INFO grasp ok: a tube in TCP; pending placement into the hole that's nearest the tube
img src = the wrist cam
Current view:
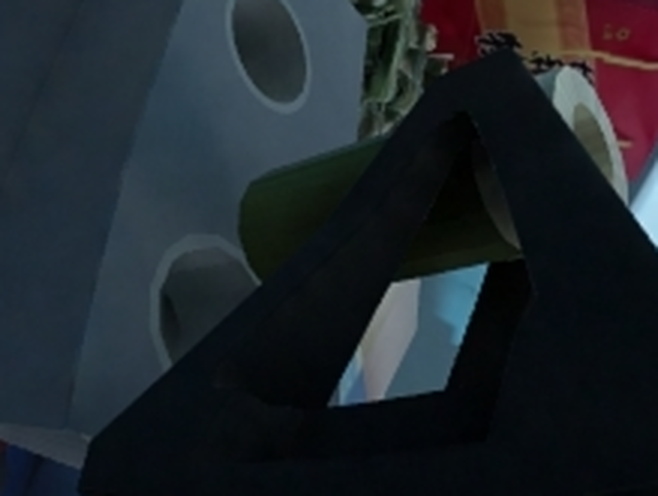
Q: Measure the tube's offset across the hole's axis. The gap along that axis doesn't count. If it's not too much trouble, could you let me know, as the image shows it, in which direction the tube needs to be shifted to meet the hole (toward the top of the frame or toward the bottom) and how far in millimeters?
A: Toward the bottom of the frame, 15 mm
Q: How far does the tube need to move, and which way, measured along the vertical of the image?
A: 15 mm toward the bottom
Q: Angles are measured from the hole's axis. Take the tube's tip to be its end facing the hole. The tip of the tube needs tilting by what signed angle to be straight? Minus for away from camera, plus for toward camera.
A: +8°
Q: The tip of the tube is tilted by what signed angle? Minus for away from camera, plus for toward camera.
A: -8°
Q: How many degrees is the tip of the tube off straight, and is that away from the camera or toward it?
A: 8°, away from the camera
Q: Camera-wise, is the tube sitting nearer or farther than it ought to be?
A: farther
